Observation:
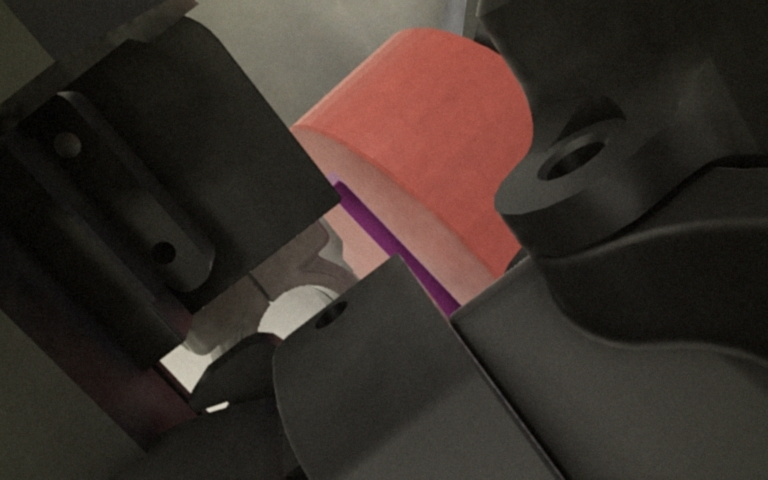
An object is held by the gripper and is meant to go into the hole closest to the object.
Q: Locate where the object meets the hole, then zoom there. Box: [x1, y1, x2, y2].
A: [220, 30, 590, 400]
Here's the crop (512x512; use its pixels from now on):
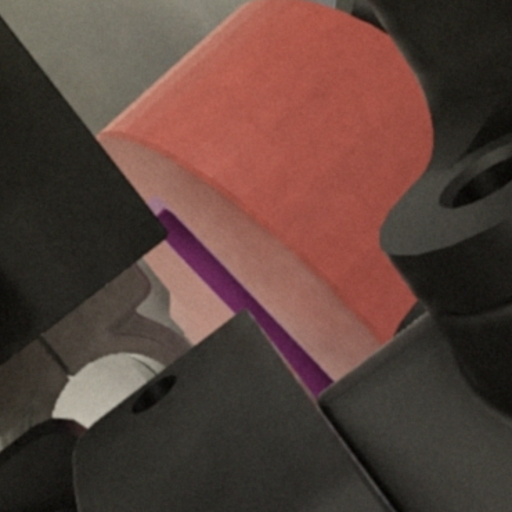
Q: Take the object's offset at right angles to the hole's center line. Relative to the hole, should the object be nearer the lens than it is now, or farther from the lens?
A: Farther
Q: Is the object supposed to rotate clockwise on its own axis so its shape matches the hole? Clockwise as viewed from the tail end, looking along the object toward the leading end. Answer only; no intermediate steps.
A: No
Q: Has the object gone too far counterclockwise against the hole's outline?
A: No
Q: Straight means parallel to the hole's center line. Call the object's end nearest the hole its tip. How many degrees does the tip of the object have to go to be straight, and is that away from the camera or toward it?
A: 9.9°, toward the camera
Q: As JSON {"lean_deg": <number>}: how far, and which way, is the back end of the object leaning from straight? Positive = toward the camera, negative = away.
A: {"lean_deg": 9.9}
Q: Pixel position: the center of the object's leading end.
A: [192, 346]
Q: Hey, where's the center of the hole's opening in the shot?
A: [261, 324]
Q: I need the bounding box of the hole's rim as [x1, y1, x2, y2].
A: [149, 204, 383, 432]
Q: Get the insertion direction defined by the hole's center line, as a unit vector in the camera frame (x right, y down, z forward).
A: [0.69, -0.69, 0.23]
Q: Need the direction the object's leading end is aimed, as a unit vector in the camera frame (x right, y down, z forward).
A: [0.66, -0.64, 0.39]
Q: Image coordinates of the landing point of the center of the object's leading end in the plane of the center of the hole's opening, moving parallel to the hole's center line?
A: [242, 296]
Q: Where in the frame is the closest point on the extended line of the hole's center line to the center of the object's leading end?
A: [213, 373]
